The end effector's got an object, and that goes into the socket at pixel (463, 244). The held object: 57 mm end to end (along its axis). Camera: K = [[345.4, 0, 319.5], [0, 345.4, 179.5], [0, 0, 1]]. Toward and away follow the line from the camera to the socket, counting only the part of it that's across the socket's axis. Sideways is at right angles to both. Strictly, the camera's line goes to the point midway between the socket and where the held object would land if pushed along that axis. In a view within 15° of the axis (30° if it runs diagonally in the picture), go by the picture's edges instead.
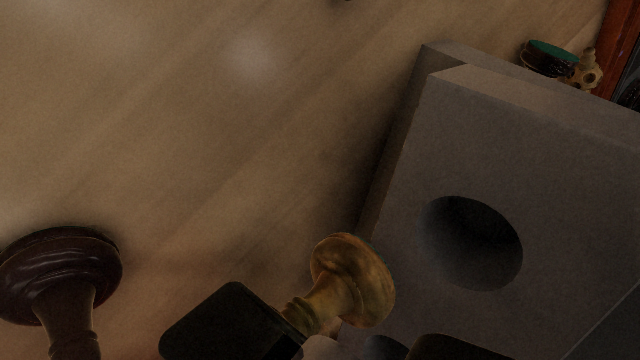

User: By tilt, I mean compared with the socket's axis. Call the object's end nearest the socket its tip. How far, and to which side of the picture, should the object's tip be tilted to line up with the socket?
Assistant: 5° to the left

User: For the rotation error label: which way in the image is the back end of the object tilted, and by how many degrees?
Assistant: Left, 5°

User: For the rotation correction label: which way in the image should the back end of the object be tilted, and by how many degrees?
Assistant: Right, 5°

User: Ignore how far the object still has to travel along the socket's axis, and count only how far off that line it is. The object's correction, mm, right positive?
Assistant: 18.9 mm

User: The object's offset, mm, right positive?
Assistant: -18.9 mm

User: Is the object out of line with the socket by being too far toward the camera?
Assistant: No

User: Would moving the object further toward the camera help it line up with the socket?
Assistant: Yes

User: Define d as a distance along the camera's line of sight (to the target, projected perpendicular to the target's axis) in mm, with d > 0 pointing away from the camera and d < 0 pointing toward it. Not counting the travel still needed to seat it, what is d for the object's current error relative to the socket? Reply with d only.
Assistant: 22.2

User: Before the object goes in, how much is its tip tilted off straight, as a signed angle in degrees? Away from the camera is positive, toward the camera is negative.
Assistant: -4°

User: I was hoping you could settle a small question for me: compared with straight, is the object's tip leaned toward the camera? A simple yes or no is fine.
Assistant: Yes

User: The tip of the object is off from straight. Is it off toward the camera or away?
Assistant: toward
